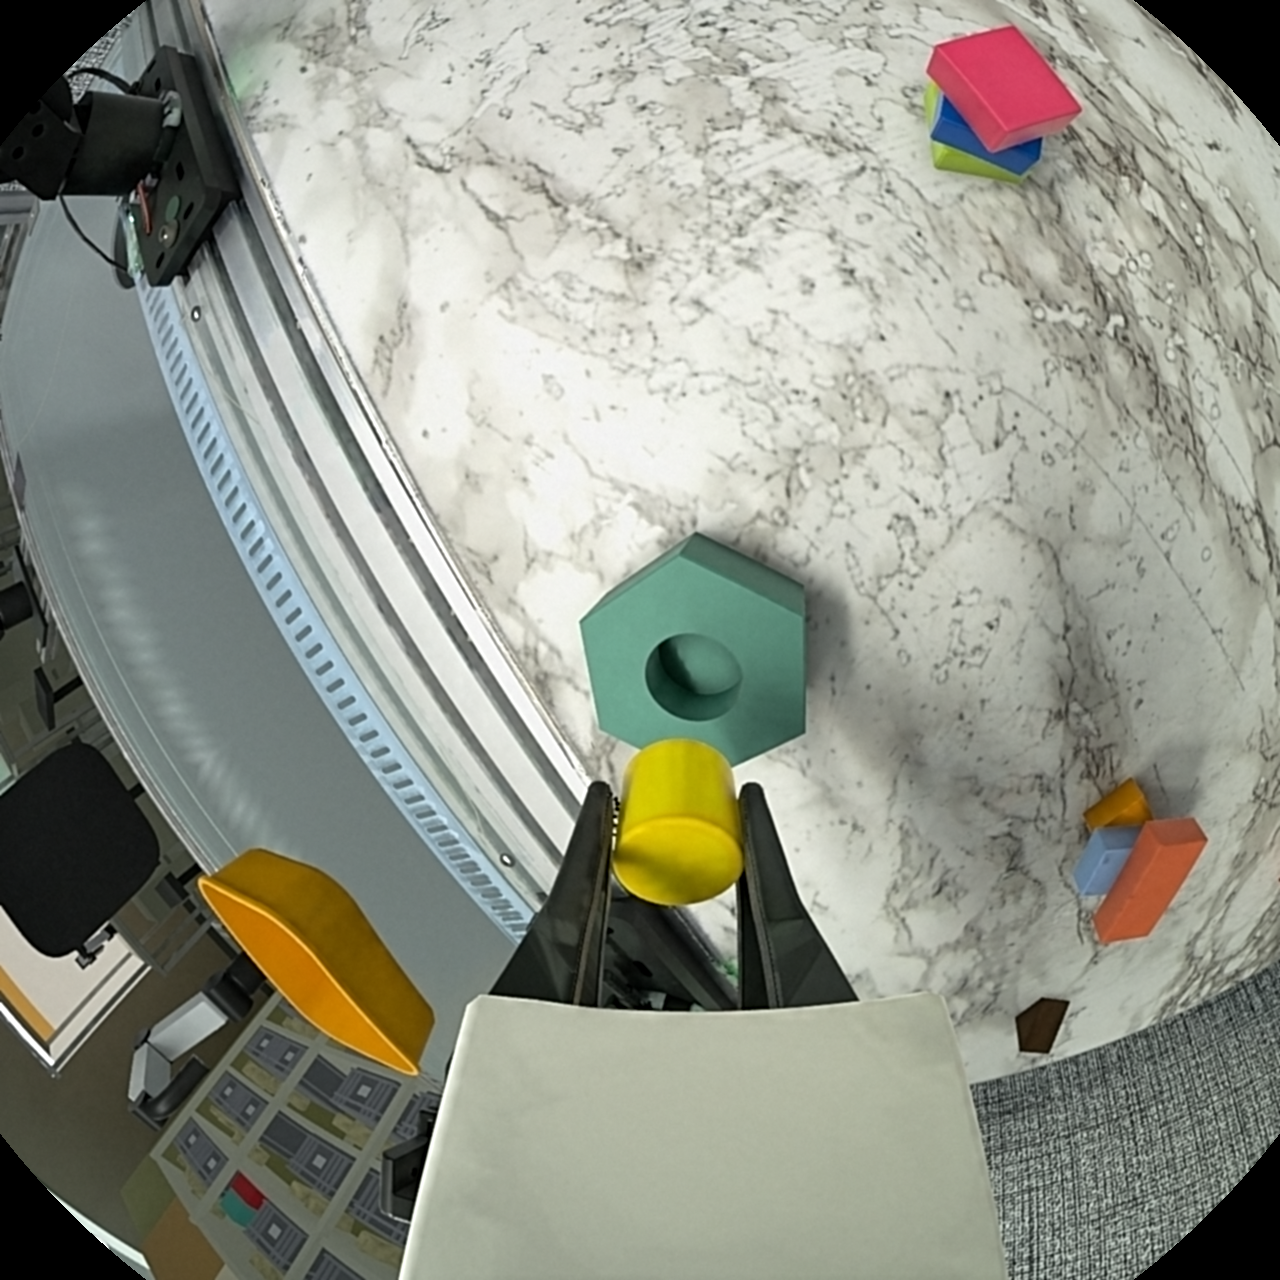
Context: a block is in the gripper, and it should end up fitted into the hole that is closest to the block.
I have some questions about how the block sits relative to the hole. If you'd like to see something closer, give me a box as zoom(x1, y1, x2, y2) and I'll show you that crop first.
zoom(490, 580, 860, 950)
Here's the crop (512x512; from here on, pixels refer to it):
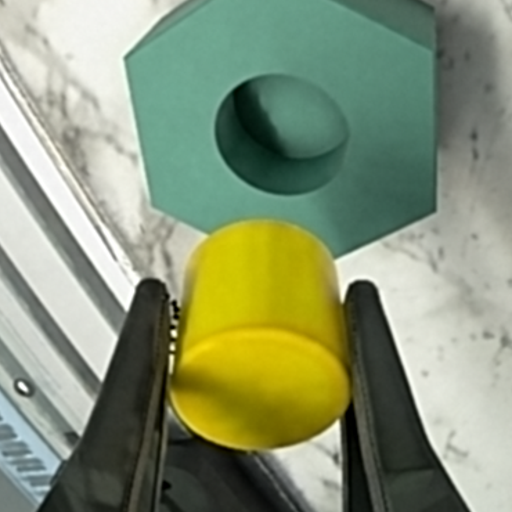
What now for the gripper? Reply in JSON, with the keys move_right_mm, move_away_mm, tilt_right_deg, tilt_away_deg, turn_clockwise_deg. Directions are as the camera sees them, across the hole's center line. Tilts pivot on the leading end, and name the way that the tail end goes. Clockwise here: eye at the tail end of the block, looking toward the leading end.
{"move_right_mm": -6.2, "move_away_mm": -10.3, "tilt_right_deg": -12, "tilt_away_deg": 4, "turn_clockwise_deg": 0}
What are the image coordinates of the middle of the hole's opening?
[281, 137]
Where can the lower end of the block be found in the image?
[260, 280]
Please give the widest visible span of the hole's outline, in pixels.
137 px
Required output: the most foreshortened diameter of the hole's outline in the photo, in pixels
119 px
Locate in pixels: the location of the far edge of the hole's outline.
[262, 191]
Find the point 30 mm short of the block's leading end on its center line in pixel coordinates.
[261, 393]
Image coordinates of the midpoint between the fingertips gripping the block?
[262, 293]
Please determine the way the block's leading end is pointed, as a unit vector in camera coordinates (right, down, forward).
[0.05, -0.41, 0.91]
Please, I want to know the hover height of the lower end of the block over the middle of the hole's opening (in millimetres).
37.5 mm
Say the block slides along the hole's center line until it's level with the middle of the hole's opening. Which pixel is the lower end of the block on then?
[293, 182]
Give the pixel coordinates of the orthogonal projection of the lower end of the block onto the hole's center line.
[244, 230]
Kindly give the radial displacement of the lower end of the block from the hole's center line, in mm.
12.0 mm
